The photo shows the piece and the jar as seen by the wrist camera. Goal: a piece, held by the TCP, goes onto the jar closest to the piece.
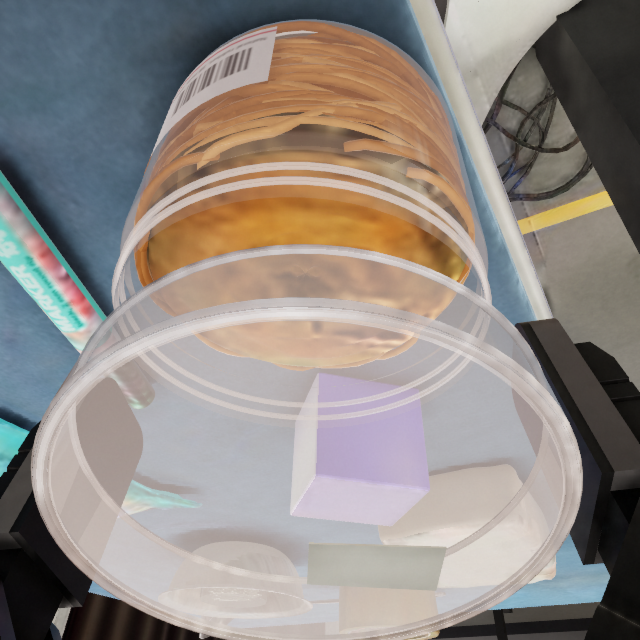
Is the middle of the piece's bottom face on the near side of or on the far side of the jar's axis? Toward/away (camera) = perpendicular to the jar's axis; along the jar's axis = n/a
Near side

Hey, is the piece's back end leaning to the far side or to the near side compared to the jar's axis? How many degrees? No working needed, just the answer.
Near side, 16 degrees

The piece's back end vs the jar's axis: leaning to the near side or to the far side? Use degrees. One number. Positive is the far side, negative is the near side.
-16

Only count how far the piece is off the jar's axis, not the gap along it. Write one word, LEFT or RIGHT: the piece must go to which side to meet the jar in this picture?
LEFT
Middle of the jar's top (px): (302, 333)
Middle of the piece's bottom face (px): (309, 454)
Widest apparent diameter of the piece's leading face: 481 px
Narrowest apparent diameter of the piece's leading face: 335 px
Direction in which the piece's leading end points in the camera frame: [0.01, -0.57, 0.82]

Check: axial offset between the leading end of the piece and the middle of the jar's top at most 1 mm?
No
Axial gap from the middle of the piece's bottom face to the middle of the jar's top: 29 mm
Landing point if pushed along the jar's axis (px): (314, 325)
